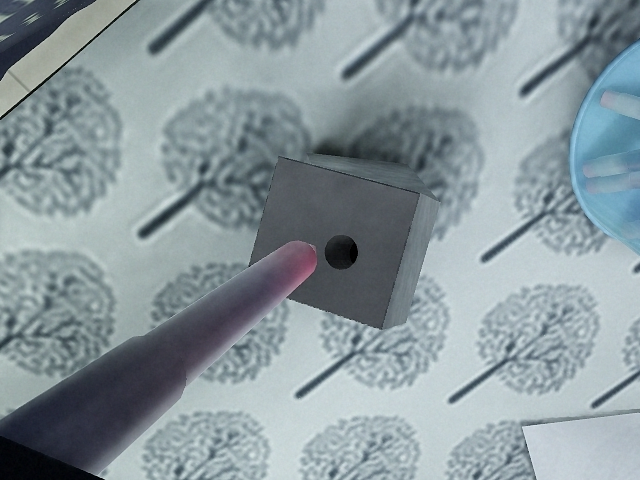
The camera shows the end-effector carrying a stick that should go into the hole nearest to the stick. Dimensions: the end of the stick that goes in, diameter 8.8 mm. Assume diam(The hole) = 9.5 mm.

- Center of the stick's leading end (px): [312, 248]
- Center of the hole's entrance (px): [341, 252]
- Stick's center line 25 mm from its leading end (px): [288, 267]
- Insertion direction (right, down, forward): [0.33, 0.04, 0.94]
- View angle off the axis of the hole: 17.8°
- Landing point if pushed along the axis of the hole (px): [340, 251]
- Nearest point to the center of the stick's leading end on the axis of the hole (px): [312, 250]
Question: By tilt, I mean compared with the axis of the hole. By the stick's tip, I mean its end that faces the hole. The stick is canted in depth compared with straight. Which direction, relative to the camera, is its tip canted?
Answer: Away from the camera
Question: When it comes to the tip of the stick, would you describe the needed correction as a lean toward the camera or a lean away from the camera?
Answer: Toward
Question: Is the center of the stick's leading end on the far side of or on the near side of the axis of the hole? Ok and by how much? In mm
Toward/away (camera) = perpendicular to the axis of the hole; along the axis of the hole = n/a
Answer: 0 mm
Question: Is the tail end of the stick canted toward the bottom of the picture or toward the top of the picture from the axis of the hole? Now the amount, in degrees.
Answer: 9.7° down
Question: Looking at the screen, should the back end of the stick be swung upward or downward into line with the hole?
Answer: upward
